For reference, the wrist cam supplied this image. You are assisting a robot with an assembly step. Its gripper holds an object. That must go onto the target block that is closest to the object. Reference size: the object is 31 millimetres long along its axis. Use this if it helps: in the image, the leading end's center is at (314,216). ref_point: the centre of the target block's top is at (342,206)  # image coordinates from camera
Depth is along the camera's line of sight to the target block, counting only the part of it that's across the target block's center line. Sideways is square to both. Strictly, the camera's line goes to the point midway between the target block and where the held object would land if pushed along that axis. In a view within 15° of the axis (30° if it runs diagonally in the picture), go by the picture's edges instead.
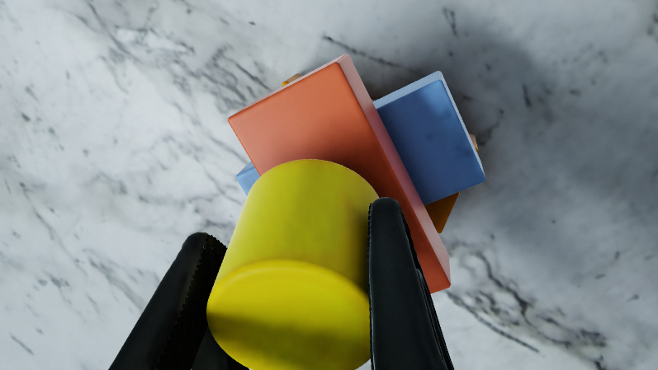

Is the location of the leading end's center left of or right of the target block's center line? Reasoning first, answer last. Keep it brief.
Leading end at (314,216), target block at (342,206)
Gap along the axis ≈ 9.9 mm
Pushed straight on, it lands at (324,198)
Its miss has a component of 20.1 px left
Scale that way ≈ 4.28 px/mm
Offset = 20.1 / 4.28 = 4.7 mm
Answer: Left
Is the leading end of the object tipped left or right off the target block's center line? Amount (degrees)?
10° left
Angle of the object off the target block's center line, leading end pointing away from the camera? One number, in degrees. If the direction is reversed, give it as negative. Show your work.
If it were straight, the object would be seen about 28° from end-on
It's seen about 38° from end-on
Its back end leans 38 - 28 = 10° away from the camera, so its leading end points towards the camera
Answer: -10
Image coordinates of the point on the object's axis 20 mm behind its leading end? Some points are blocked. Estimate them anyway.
(303,282)
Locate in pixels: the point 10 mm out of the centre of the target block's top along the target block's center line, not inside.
(334,224)
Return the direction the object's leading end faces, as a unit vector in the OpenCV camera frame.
[0.05, -0.57, 0.82]
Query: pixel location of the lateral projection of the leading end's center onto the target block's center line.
(334,224)
